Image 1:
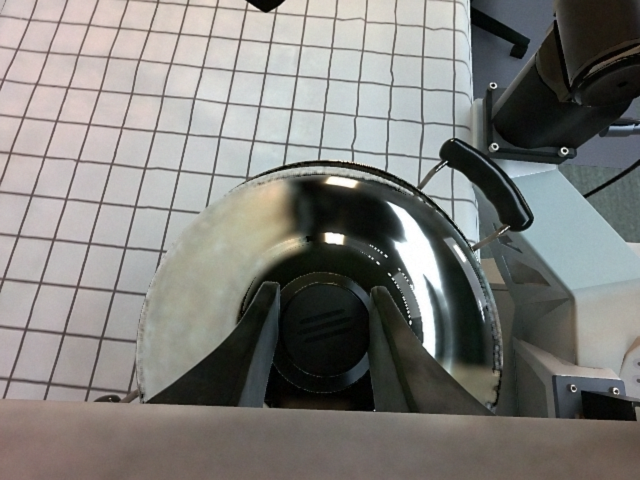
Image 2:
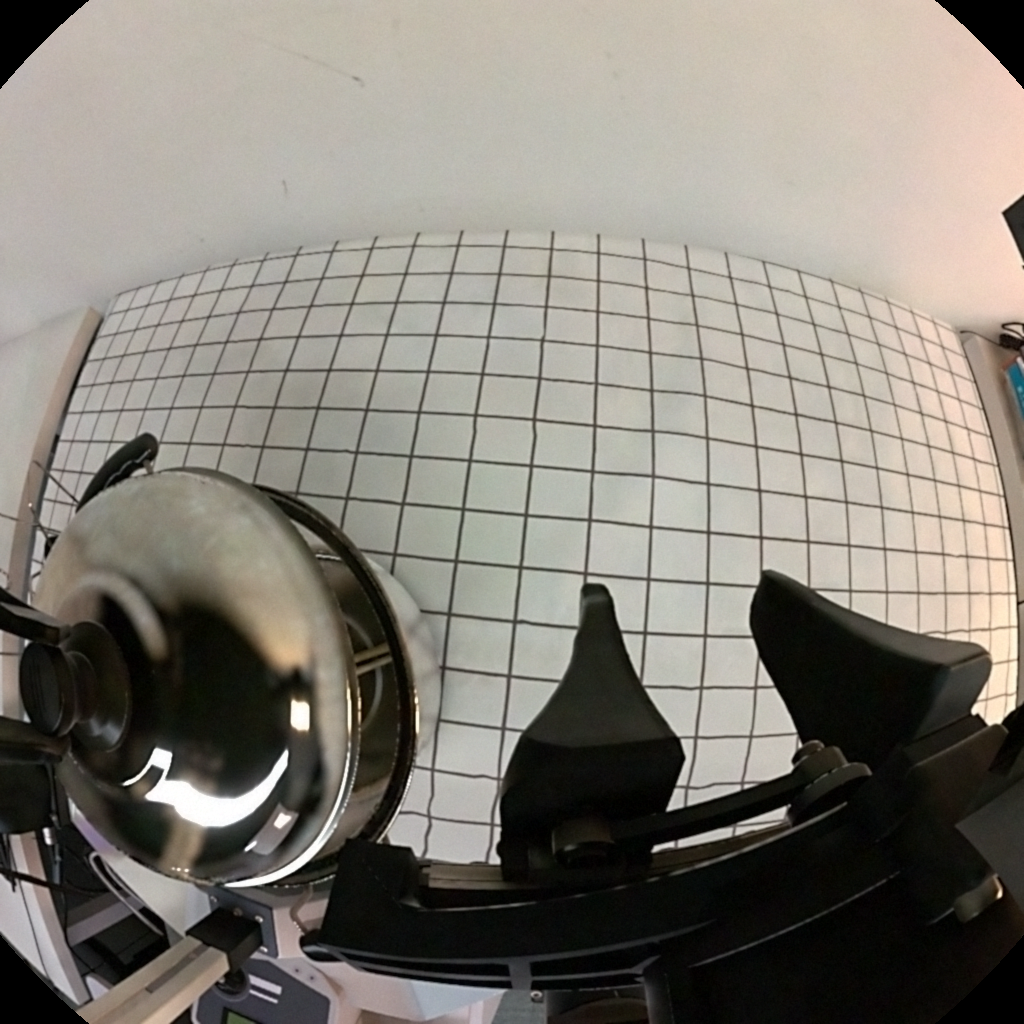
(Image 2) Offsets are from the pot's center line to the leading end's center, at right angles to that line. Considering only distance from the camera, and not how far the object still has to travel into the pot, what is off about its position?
It is too far from the camera

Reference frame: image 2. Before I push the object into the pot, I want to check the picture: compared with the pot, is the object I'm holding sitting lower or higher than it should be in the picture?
higher
